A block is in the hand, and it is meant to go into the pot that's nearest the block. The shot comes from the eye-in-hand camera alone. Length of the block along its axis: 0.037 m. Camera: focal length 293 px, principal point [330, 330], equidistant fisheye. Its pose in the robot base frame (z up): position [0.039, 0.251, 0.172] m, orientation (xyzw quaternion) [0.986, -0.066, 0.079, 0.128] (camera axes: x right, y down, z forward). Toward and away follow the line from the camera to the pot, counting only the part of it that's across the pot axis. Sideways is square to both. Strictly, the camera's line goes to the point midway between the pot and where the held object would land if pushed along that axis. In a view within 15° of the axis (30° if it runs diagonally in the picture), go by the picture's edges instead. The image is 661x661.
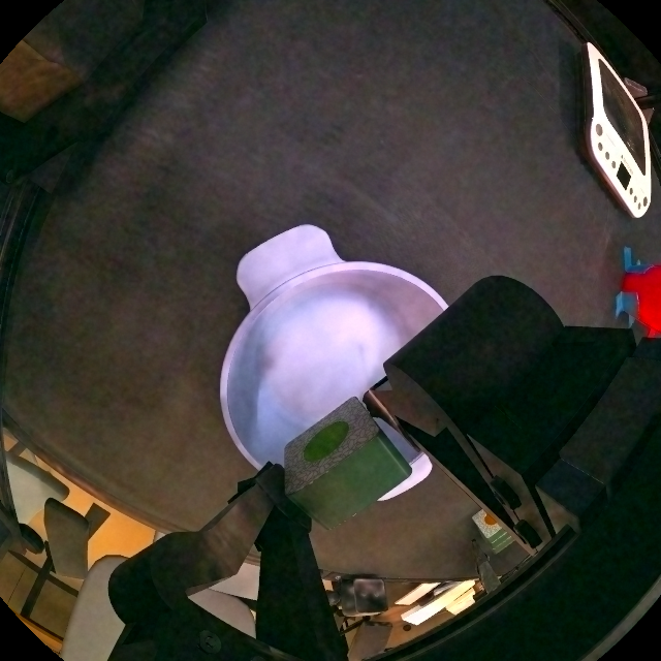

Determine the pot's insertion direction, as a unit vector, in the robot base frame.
[0.00, 0.00, -1.00]
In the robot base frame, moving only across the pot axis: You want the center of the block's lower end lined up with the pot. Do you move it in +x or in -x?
+x
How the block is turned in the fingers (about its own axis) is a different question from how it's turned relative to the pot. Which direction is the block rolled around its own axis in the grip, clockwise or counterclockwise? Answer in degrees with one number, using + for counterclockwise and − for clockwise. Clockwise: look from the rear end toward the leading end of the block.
-3.2
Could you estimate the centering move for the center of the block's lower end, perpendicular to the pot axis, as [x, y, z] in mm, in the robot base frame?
[13.7, 9.7, 0.0]
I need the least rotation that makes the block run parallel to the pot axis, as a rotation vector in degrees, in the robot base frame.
[9, 0, 0]
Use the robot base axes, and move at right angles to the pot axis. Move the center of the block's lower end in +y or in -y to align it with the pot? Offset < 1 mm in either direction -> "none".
+y
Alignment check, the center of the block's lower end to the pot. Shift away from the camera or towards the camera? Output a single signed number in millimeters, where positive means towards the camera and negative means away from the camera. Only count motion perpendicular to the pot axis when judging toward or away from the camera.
6
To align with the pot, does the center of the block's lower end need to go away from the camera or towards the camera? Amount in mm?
towards, 6 mm
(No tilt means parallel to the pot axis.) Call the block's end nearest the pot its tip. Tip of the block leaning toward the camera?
No
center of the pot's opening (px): [355, 399]
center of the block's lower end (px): [333, 438]
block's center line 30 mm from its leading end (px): [347, 475]
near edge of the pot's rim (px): [309, 279]
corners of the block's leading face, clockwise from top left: [284, 444], [353, 394], [380, 429], [315, 476]
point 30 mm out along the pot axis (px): [376, 436]
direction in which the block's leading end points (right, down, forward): [-0.14, -0.09, 0.99]
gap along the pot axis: 13 mm
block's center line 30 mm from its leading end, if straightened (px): [349, 486]
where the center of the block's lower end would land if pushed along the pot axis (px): [328, 422]
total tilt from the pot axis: 9.3°
